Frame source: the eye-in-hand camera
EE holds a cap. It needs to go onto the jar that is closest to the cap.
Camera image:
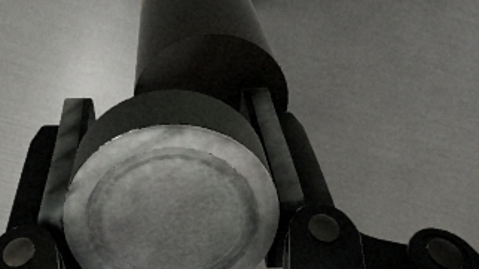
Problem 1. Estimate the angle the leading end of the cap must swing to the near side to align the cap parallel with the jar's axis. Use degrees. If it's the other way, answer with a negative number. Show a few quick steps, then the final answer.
Leading end at (170, 175)
10 mm back along its center line: (171, 210)
If it were straight, that would be at (171, 212)
The difference has a component of 2.4 px to the near side
At about 4.01 px/mm, that's 2.4 / 4.01 = 0.6 mm
Its back end leans asin(0.6 / 10) = 3° that way, so its leading end points to the far side
Final answer: 3

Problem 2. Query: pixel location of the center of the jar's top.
(211, 104)

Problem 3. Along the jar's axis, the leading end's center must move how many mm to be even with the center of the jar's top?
25.2 mm

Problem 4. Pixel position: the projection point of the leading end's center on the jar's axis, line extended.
(223, 173)

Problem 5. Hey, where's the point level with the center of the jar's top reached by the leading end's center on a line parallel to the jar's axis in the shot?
(168, 105)

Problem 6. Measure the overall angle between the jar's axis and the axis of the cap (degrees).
3°
